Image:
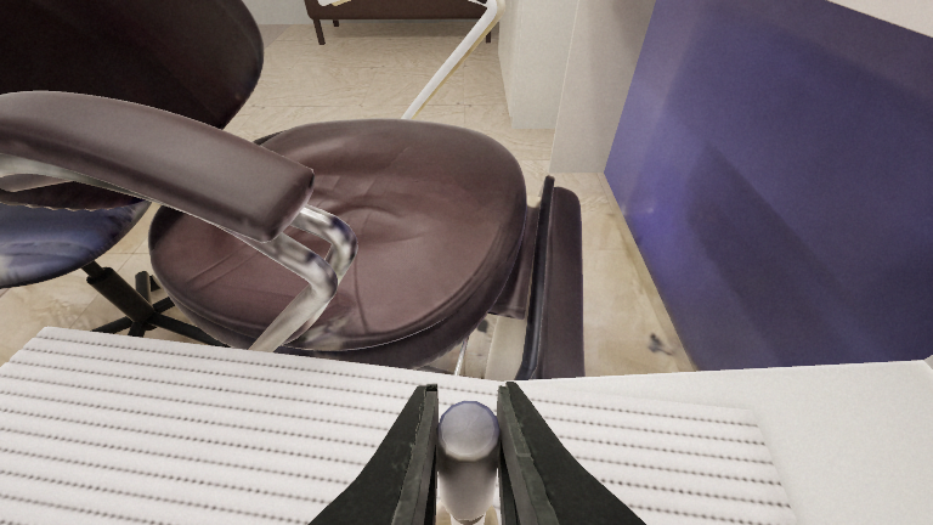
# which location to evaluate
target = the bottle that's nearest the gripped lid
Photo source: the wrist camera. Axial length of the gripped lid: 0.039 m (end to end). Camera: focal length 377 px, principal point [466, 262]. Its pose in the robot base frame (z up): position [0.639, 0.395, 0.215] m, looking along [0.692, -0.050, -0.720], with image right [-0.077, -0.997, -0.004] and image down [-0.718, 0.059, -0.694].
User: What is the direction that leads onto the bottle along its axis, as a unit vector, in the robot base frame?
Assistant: [0.00, 0.00, -1.00]

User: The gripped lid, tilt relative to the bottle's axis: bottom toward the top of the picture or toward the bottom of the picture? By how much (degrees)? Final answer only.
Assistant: 4 degrees down

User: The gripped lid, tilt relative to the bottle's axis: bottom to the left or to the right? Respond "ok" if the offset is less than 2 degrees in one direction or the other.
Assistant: ok

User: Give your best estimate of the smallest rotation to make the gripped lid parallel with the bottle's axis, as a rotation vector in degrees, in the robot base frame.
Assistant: [-1, -4, 0]

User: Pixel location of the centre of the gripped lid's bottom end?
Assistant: [467, 489]

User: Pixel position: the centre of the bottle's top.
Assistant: [467, 502]

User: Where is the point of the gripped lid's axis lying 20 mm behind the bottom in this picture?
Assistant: [467, 461]

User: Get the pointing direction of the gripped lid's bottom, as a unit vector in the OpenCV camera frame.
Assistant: [-0.01, 0.75, 0.66]

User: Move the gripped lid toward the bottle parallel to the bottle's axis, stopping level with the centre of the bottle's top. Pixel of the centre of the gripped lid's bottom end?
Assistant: [467, 501]

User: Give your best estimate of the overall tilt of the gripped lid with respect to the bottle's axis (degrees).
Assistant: 4
